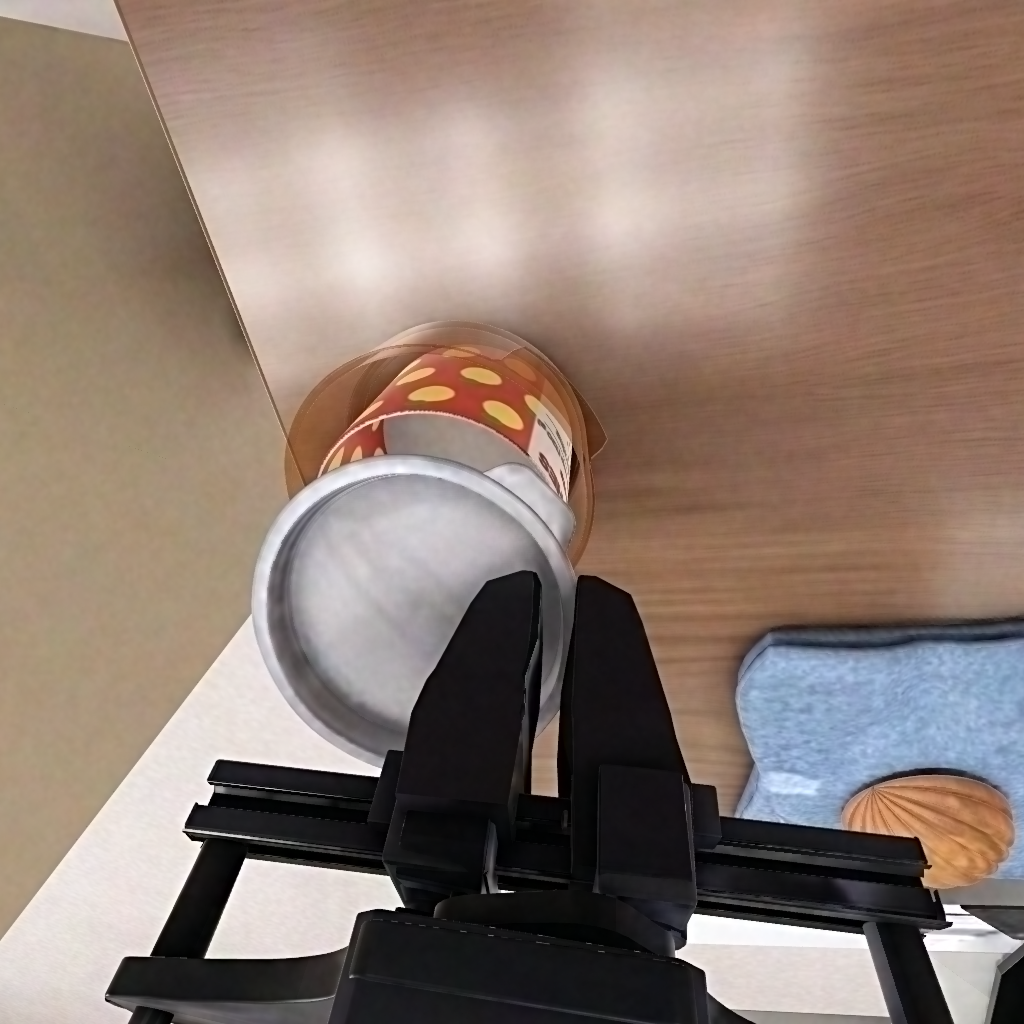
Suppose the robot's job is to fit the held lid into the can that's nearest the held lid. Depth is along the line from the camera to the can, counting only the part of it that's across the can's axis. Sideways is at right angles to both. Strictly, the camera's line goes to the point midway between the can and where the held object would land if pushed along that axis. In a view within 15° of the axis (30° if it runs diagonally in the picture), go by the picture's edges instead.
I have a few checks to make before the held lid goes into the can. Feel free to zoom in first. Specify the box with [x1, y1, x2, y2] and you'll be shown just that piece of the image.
[210, 280, 760, 830]
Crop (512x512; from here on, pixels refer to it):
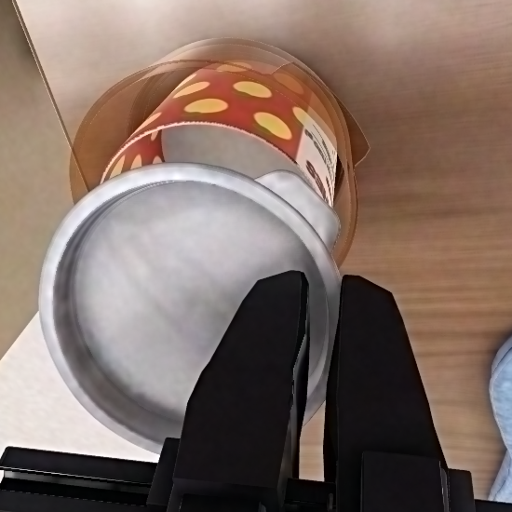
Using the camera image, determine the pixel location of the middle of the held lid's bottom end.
(199, 307)
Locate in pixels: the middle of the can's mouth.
(210, 233)
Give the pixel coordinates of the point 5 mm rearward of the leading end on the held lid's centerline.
(193, 315)
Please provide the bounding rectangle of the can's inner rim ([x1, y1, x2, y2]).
[98, 124, 324, 320]
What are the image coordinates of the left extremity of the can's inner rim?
(100, 188)
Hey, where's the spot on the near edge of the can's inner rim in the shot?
(249, 134)
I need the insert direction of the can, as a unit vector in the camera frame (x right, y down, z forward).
[0.12, -0.51, 0.85]
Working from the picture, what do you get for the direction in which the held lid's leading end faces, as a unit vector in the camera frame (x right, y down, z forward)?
[0.12, -0.22, 0.97]
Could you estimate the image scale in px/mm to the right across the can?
3.9
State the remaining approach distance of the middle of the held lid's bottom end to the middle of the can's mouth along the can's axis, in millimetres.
24.3 mm
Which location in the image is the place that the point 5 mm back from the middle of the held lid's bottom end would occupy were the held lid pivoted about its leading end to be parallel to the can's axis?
(193, 321)
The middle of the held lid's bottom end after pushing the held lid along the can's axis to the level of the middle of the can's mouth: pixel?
(222, 246)
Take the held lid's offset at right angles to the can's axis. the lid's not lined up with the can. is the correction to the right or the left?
to the left
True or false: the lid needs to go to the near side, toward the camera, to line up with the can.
True
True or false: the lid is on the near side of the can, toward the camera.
False
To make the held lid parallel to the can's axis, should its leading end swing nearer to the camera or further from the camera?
nearer
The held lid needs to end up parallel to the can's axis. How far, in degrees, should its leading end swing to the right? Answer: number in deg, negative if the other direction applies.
-7
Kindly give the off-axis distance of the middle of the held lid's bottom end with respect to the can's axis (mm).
5.0 mm
